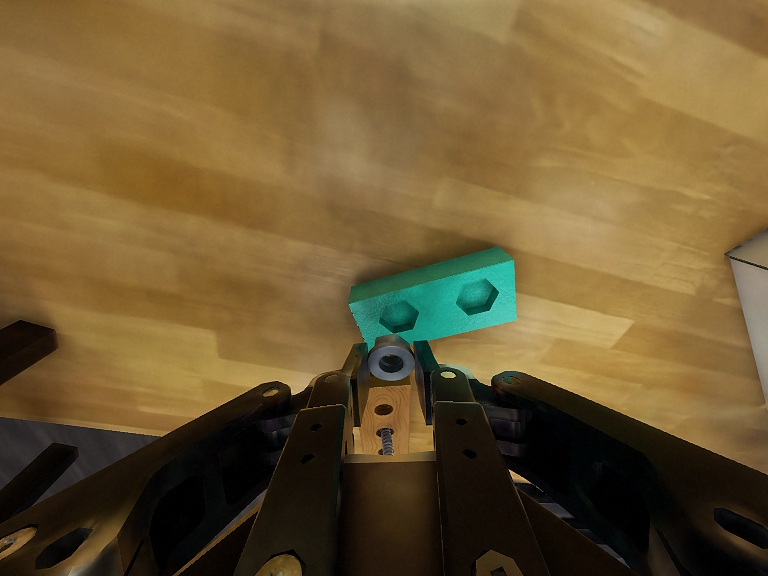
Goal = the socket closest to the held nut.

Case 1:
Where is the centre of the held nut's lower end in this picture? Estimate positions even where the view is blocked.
(390, 347)

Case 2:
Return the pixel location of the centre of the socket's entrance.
(398, 317)

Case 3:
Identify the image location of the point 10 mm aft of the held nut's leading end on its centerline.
(391, 361)

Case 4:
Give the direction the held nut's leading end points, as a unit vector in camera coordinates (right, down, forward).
[0.00, -0.48, 0.88]

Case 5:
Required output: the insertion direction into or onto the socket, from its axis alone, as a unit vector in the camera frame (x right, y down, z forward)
[-0.02, -0.49, 0.87]

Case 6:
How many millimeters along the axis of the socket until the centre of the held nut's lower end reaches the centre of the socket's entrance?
17.6 mm

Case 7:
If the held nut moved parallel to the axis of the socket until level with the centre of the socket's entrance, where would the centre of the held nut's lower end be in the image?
(389, 327)

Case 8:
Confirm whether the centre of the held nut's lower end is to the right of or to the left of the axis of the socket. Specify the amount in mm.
left, 5.8 mm

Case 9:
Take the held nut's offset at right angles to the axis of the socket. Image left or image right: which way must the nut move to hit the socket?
Image right

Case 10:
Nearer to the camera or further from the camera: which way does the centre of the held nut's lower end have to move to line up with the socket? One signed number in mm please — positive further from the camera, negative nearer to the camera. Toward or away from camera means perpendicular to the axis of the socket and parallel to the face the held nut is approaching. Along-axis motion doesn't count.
-6.6

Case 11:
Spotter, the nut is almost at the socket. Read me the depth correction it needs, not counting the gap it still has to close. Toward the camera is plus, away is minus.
+6.6 mm
